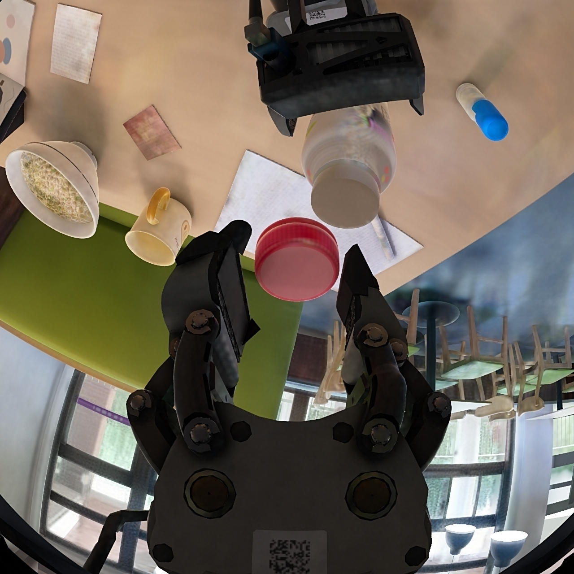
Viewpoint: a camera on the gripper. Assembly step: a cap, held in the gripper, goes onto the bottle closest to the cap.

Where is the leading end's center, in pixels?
(296, 251)
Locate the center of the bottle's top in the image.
(344, 205)
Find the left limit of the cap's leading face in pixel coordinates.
(256, 248)
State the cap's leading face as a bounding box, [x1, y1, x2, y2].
[256, 216, 337, 280]
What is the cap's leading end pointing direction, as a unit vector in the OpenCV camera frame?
[0.02, -0.72, 0.69]
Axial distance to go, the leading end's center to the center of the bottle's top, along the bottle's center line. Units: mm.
29.2 mm
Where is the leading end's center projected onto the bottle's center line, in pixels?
(340, 247)
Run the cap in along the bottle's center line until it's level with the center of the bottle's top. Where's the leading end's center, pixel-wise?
(306, 211)
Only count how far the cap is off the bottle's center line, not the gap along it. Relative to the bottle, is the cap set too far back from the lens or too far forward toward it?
Too far back from the lens, 9.3 mm.
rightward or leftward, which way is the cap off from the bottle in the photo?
leftward
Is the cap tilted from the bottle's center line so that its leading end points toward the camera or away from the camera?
away
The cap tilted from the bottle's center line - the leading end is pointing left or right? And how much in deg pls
left, 10°
